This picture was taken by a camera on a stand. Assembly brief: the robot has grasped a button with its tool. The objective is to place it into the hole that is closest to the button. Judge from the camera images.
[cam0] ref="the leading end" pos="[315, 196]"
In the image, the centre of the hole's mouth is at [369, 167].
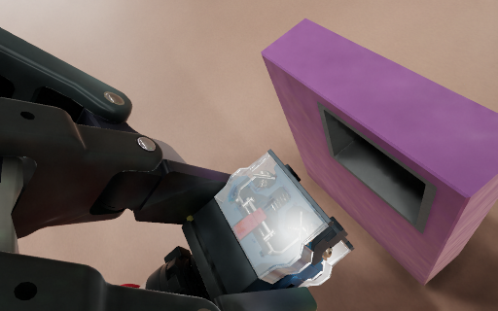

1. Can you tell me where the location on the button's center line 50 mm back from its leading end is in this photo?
[200, 290]
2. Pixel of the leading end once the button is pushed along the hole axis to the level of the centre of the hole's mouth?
[359, 160]
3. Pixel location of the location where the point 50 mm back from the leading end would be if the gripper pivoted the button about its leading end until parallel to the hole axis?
[194, 296]
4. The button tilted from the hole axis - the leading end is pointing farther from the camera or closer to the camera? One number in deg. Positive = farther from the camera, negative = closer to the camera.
-9
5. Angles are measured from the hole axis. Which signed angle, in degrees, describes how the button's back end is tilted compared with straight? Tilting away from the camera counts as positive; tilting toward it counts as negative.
+9°
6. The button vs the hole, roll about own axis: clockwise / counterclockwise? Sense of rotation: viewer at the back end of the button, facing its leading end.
counterclockwise
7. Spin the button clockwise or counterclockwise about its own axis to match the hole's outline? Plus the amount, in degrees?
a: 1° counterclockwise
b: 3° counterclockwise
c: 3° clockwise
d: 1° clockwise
c
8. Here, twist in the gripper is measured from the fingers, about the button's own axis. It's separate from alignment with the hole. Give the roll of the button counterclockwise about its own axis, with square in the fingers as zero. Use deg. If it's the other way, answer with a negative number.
+3
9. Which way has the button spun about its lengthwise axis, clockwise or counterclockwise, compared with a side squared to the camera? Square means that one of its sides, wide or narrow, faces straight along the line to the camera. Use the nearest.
counterclockwise
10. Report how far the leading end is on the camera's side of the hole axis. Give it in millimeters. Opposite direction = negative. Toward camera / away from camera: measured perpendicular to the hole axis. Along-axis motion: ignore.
-2.5
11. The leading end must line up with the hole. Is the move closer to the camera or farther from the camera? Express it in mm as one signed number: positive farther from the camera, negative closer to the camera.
-2.5
